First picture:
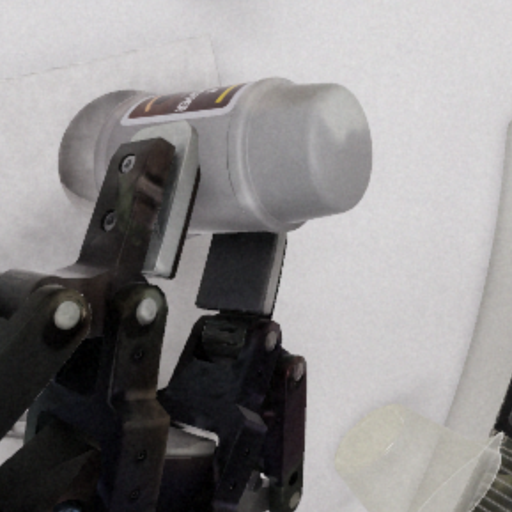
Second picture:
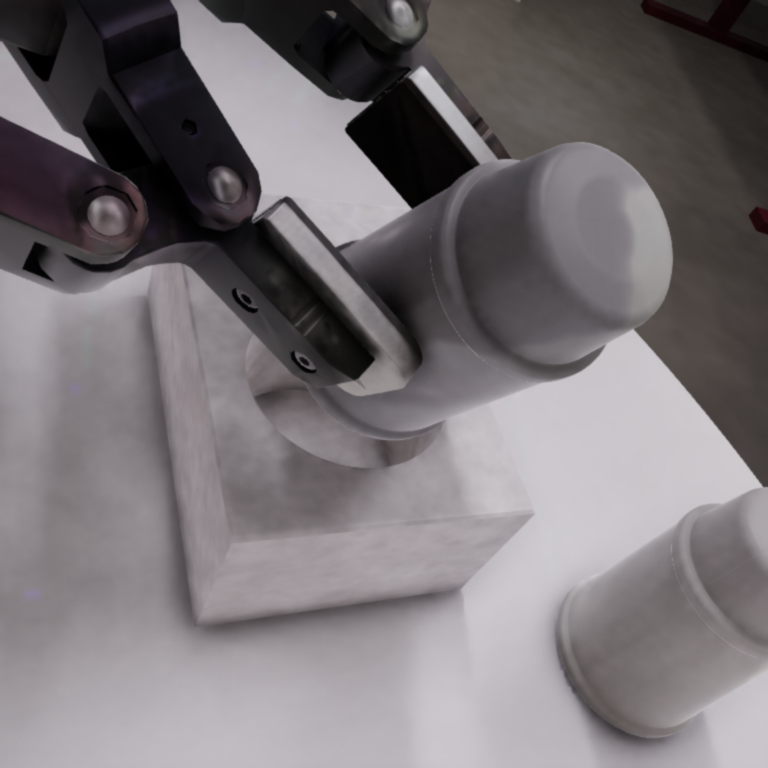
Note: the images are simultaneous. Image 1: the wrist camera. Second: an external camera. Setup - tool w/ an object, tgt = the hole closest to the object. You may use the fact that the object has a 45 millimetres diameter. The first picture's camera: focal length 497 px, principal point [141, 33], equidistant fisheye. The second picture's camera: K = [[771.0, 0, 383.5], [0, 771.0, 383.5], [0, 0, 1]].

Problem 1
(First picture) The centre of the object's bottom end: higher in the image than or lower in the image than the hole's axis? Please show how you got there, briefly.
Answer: Leading end at [151, 165], hole at [130, 161]
Gap along the axis ≈ 17.5 mm
Pushed straight in, it lands at [137, 156]
Its miss has a component of 5.2 px up in the image
Scale that way ≈ 2.83 px/mm
Offset = 5.2 / 2.83 = 1.8 mm
Answer: higher

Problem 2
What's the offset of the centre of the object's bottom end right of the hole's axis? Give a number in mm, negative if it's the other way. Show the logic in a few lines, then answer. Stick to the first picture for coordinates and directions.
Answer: Leading end at [151, 165], hole at [130, 161]
Gap along the axis ≈ 17.5 mm
Pushed straight in, it lands at [137, 156]
Its miss has a component of 7.1 px right
Scale that way ≈ 2.82 px/mm
Offset = 7.1 / 2.82 = 2.5 mm
Answer: 2.5

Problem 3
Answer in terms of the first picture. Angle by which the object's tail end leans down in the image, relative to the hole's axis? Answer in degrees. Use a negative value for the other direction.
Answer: -9

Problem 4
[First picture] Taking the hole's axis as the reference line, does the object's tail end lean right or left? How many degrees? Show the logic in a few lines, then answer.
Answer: Leading end at [151, 165]
50 mm back along its center line: [284, 158]
If it were straight, that would be at [214, 204]
The difference has a component of 80.2 px right
At about 3.87 px/mm, that's 80.2 / 3.87 = 20.7 mm
Its tail end leans asin(20.7 / 50) = 24° that way, so its leading end points left
Answer: 24° right
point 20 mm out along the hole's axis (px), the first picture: [145, 172]
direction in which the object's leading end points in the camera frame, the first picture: [-0.63, 0.22, 0.74]
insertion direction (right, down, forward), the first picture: [-0.26, 0.08, 0.96]
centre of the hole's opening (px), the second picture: [349, 378]
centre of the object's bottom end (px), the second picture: [382, 340]
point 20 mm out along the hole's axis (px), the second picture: [377, 323]
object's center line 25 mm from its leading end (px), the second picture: [444, 309]
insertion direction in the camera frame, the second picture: [-0.34, 0.61, 0.72]
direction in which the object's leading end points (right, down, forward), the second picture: [-0.48, 0.19, 0.86]
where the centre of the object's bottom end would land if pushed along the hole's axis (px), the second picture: [357, 388]

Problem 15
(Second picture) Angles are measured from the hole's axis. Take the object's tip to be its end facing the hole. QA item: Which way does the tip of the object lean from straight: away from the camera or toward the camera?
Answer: The tip leans 20° away from the camera.

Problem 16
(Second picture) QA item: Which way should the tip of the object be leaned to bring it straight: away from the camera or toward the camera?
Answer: The tip should be leaned 20° toward the camera.
